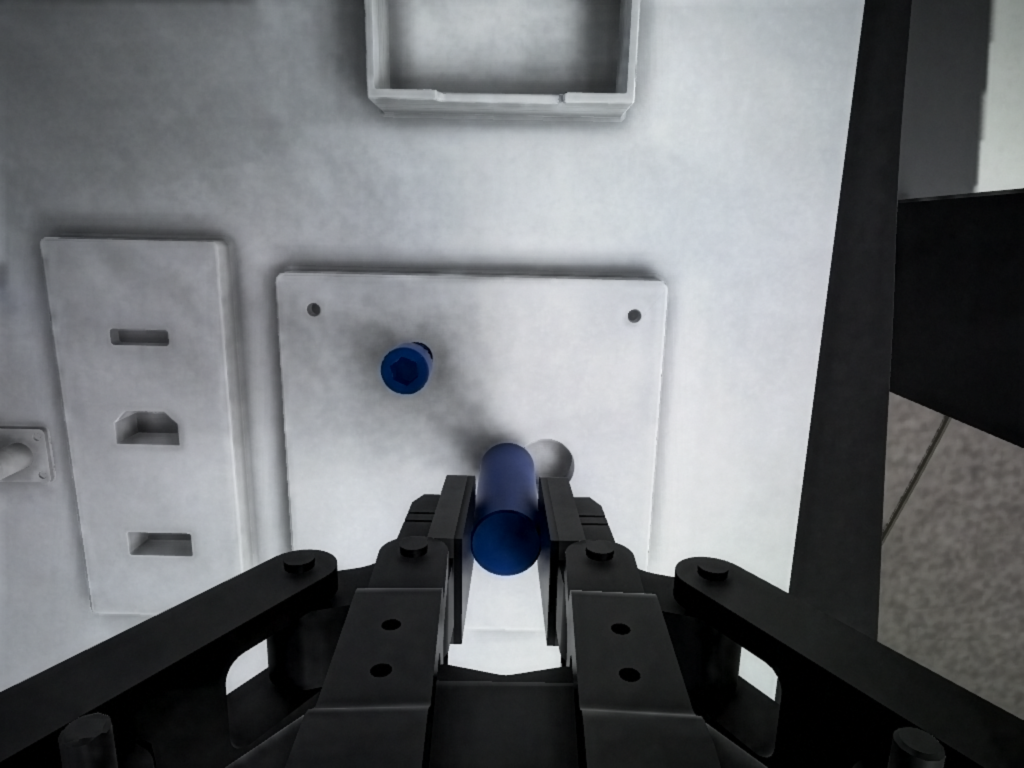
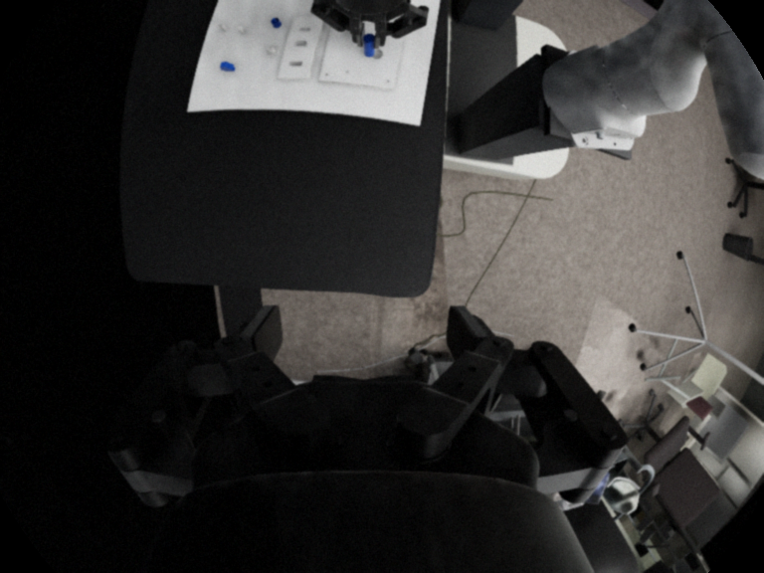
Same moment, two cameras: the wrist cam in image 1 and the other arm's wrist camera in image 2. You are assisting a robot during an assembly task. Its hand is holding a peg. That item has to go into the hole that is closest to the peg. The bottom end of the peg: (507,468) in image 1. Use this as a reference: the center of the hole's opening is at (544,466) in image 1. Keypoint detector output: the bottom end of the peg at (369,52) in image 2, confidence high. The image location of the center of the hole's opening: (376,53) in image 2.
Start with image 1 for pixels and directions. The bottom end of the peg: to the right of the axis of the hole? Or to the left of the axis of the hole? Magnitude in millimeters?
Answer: Left, 11.2 mm
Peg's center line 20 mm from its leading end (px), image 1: (506,494)
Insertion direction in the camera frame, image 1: [0.01, -0.22, 0.97]
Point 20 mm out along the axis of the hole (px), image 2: (377,48)
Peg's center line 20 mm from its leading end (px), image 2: (369,47)
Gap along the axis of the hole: 0.7 mm
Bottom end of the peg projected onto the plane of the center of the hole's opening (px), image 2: (369,53)
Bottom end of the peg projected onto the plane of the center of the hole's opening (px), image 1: (507,467)
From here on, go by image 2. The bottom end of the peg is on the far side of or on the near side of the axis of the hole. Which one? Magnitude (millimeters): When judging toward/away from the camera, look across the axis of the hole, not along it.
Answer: Far side, 1.4 mm
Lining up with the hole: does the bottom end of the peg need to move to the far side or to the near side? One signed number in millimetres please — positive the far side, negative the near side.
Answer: -1.4
